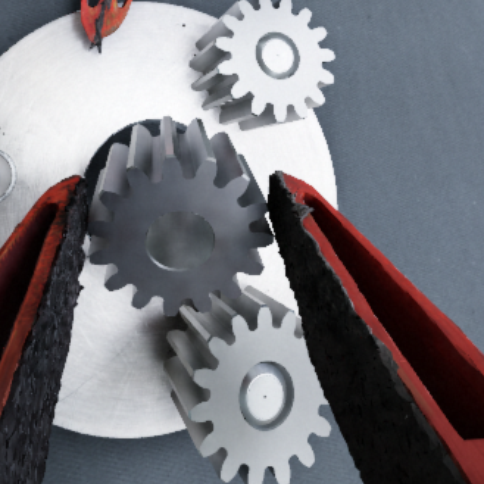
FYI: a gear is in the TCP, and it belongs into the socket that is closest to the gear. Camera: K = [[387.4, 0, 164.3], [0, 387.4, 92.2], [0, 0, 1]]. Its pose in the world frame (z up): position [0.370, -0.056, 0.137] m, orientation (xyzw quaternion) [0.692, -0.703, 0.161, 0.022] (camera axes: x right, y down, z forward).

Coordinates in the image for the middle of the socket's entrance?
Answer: (159, 195)
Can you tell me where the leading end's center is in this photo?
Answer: (174, 184)
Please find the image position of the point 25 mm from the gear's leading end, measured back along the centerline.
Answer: (179, 241)
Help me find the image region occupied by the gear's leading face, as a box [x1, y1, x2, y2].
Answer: [100, 114, 248, 247]
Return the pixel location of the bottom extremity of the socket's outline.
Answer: (159, 278)
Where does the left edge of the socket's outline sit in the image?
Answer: (81, 196)
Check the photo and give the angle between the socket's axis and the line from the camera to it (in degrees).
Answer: 14 degrees
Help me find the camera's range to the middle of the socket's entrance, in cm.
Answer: 13.3 cm
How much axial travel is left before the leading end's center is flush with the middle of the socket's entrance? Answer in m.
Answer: Hard to tell from nearly end-on: roughly 0.0100 to 0.0240 m. A look from the side would settle it.
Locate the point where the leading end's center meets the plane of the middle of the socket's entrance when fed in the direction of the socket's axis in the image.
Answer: (158, 182)
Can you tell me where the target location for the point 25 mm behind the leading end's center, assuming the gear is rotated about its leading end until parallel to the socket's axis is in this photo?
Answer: (205, 187)
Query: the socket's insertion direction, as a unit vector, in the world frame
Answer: [0.00, 0.00, -1.00]
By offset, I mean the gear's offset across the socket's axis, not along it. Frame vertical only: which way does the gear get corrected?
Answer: Toward the bottom
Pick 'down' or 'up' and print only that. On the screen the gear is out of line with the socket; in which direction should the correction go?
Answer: down
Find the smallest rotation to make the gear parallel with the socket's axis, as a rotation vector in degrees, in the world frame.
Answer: [13, 27, 0]
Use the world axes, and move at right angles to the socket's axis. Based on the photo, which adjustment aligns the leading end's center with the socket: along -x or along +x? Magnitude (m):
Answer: -x, 0.0041 m
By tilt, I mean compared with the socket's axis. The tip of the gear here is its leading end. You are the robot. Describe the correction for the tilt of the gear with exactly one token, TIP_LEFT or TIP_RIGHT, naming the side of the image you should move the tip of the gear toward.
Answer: TIP_LEFT
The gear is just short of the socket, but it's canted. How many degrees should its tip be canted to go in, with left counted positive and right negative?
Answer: +12°
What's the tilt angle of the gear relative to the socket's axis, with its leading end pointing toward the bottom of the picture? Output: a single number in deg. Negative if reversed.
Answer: -28
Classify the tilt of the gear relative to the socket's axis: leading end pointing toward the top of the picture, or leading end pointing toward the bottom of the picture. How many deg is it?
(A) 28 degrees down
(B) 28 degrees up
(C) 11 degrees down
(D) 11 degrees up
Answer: B
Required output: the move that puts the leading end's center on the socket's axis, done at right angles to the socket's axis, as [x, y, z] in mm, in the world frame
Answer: [-4.1, -0.2, 0.0]
